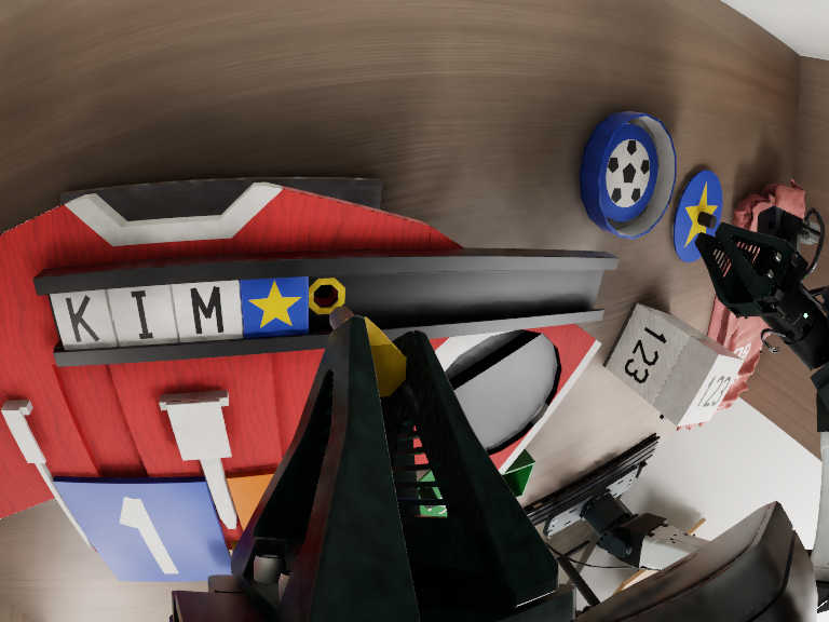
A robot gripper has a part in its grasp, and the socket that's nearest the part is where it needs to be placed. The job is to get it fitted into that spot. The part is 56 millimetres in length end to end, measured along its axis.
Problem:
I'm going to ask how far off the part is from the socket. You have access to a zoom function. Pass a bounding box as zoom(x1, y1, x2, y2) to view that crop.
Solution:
zoom(270, 250, 380, 360)
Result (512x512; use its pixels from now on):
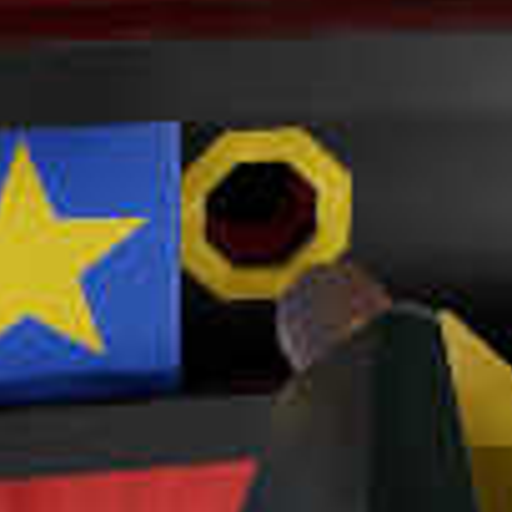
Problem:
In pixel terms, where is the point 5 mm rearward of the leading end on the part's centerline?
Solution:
(335,322)
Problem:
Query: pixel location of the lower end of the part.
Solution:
(323,305)
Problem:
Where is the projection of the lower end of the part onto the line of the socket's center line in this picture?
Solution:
(316,345)
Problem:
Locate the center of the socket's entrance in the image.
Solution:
(261,216)
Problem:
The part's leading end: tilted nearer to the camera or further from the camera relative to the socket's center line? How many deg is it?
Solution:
10 deg further
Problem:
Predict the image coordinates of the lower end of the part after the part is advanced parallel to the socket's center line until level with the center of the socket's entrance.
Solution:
(267,180)
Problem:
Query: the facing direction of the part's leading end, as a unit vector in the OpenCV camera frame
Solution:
[-0.36, -0.27, 0.89]
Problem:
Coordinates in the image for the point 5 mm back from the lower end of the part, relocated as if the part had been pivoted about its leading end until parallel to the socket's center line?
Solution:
(336,332)
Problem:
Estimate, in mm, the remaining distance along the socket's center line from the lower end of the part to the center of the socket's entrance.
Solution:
27.6 mm
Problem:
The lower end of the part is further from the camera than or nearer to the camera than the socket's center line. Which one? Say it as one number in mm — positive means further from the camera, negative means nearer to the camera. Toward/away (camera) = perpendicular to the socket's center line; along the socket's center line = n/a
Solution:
-3.3
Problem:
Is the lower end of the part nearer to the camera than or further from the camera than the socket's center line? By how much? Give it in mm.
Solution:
3.3 mm nearer
